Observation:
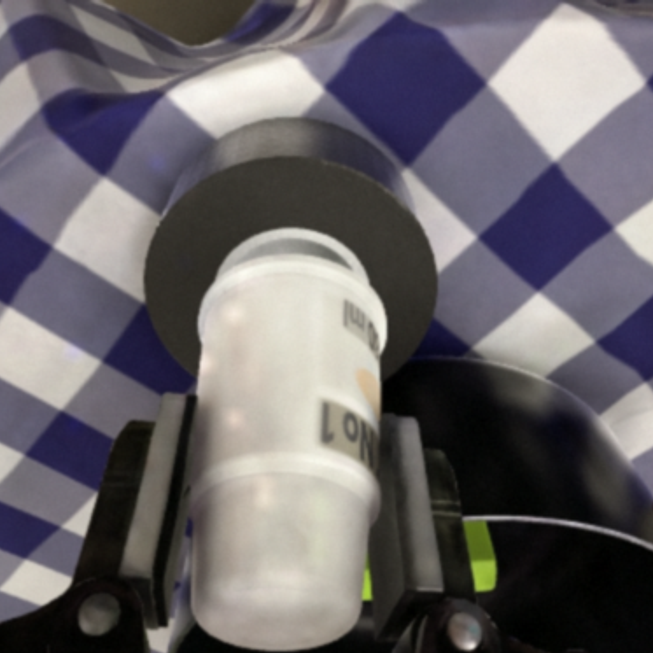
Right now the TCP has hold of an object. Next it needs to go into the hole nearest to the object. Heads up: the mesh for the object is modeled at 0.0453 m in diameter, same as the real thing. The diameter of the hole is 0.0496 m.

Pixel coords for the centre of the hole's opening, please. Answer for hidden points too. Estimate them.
(292,300)

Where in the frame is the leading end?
(293,325)

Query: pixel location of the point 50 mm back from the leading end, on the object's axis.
(282,512)

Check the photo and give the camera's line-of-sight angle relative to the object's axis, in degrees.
45°

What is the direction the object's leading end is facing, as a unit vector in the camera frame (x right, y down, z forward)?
[0.00, -0.71, 0.70]

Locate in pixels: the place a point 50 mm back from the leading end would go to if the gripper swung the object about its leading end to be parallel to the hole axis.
(290,482)

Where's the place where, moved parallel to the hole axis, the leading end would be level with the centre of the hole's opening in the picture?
(295,213)

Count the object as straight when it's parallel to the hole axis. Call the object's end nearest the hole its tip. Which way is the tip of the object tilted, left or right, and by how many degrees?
Right, 2 degrees

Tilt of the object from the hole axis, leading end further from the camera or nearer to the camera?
nearer

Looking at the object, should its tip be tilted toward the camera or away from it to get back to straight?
away

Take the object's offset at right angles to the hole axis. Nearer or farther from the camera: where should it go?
farther
